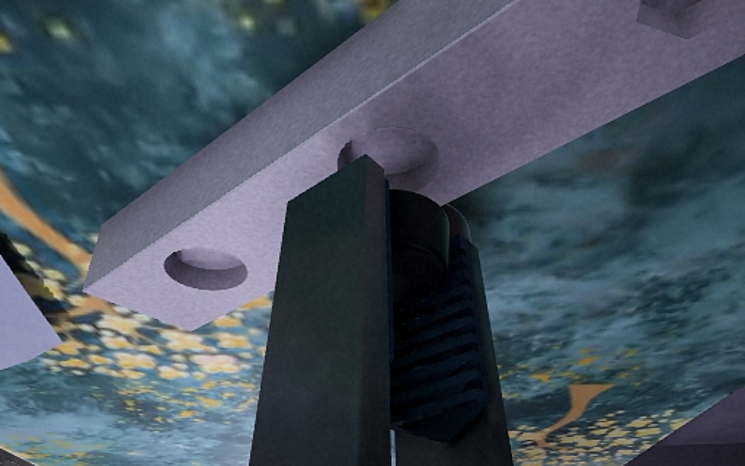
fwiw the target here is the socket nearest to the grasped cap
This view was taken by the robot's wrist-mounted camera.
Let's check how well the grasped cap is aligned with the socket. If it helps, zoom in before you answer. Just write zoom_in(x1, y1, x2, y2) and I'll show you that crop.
zoom_in(260, 70, 520, 330)
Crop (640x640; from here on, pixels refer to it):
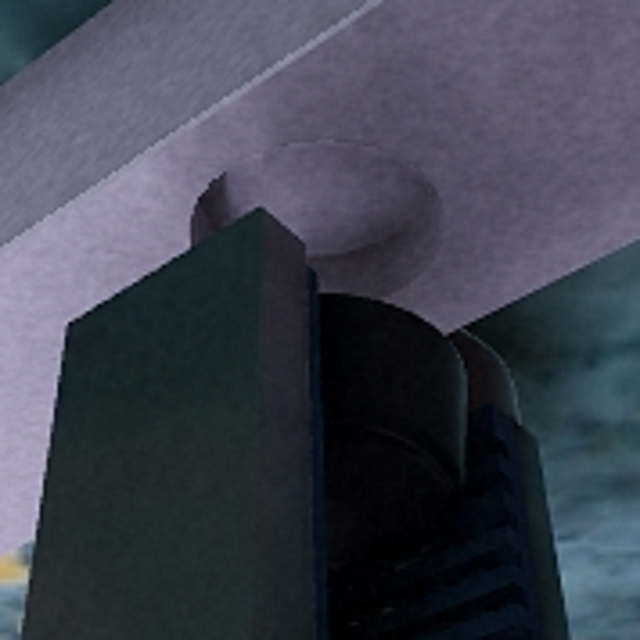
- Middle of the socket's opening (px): (317,233)
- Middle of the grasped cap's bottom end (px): (326,378)
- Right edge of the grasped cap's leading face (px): (465,379)
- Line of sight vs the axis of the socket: 48 degrees
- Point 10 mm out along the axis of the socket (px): (322,308)
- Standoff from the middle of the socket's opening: 20.1 mm
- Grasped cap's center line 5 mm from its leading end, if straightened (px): (329,421)
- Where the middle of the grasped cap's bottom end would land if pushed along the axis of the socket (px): (317,220)
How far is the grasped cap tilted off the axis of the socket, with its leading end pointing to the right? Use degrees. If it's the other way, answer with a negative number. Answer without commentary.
5
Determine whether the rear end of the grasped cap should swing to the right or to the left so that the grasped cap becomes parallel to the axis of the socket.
Right
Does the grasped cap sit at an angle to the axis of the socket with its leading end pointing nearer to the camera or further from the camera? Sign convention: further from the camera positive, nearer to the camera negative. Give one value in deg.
1
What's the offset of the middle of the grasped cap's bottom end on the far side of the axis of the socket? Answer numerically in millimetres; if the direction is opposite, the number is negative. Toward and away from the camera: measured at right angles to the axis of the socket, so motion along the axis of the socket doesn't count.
-2.0
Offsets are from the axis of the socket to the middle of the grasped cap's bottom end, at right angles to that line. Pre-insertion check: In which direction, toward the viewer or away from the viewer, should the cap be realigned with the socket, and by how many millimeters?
Away from the viewer, 2.0 mm
